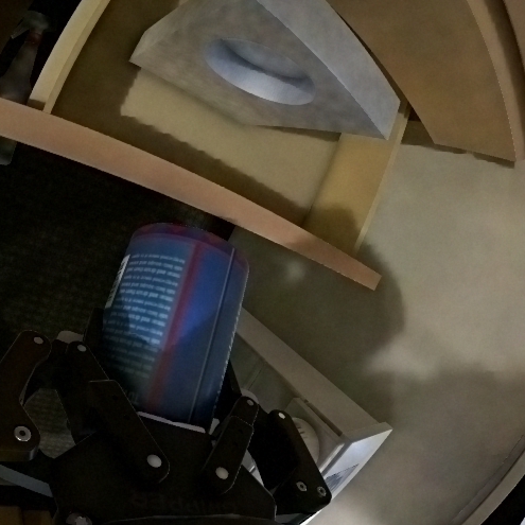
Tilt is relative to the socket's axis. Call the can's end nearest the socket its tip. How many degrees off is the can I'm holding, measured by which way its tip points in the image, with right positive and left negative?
-5°
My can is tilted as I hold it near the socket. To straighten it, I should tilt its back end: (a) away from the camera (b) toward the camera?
a
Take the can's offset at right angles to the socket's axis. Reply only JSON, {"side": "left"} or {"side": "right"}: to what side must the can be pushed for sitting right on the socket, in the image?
{"side": "left"}
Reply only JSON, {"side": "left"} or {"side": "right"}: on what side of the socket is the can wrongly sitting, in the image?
{"side": "right"}
